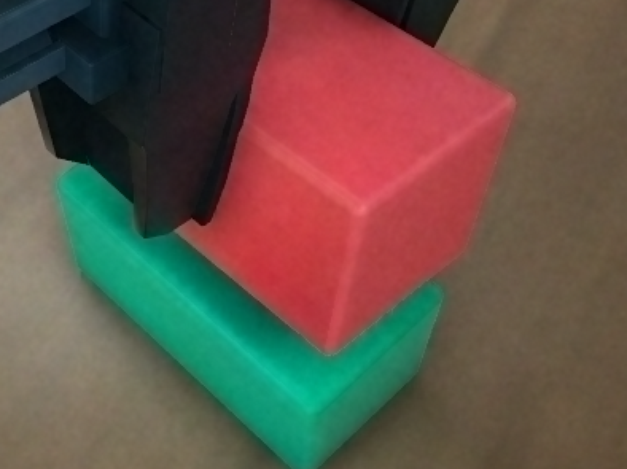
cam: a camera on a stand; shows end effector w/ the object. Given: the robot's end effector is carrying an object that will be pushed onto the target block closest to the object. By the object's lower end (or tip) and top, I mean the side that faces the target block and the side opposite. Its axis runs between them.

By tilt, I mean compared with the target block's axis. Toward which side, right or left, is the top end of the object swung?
right

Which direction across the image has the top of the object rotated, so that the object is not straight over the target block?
Right

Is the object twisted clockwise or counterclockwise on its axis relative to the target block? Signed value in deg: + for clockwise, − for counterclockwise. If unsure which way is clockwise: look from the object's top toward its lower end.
0.8

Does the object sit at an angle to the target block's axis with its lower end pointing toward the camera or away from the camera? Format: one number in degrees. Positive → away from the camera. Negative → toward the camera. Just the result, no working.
-8.9

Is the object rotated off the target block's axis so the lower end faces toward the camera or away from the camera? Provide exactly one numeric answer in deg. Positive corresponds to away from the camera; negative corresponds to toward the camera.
-8.9
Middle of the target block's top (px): (238,231)
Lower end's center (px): (244,187)
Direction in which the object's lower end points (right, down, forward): [0.03, 0.64, 0.77]
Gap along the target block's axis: 11.9 mm
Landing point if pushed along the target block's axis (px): (244,229)
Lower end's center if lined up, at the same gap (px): (238,188)
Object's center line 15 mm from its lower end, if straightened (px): (244,125)
